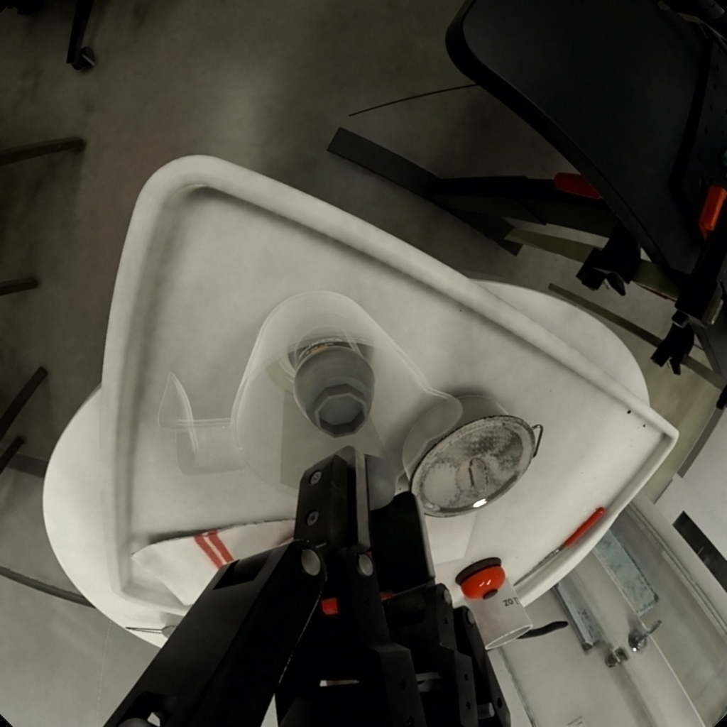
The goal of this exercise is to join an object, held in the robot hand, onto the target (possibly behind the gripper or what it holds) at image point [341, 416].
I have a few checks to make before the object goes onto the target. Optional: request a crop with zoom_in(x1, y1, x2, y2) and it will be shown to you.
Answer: zoom_in(250, 340, 430, 520)
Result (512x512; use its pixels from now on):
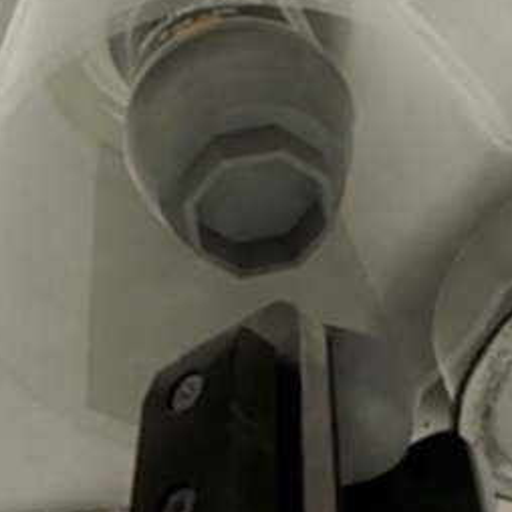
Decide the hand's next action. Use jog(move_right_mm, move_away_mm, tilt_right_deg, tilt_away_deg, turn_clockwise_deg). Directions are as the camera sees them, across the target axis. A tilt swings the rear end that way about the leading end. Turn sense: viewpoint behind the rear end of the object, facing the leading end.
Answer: jog(-1.2, -11.2, 19, -11, 0)
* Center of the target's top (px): (260, 217)
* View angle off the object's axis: 60°
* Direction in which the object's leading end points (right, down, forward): [0.11, -0.66, 0.75]
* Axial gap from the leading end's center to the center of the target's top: 24.7 mm
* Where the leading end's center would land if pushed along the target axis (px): (282, 270)
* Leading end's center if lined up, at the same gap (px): (289, 328)
